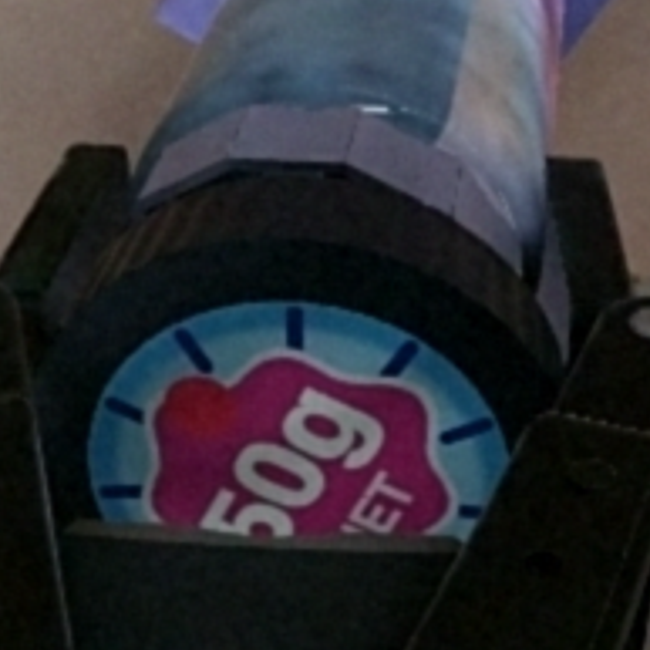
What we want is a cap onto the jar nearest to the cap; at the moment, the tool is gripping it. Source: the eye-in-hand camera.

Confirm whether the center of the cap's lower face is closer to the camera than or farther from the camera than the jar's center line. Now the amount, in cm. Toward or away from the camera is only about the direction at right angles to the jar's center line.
0.00 cm
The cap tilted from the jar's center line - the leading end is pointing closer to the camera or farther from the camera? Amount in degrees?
farther, 14°
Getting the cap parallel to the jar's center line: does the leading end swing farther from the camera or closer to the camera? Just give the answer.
closer
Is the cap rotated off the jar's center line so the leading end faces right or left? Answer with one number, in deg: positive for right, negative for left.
-3
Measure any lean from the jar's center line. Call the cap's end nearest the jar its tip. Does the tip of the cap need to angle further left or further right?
Further right
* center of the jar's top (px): (308, 328)
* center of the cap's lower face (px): (309, 407)
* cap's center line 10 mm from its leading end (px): (299, 464)
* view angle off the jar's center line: 44°
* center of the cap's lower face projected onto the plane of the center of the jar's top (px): (329, 334)
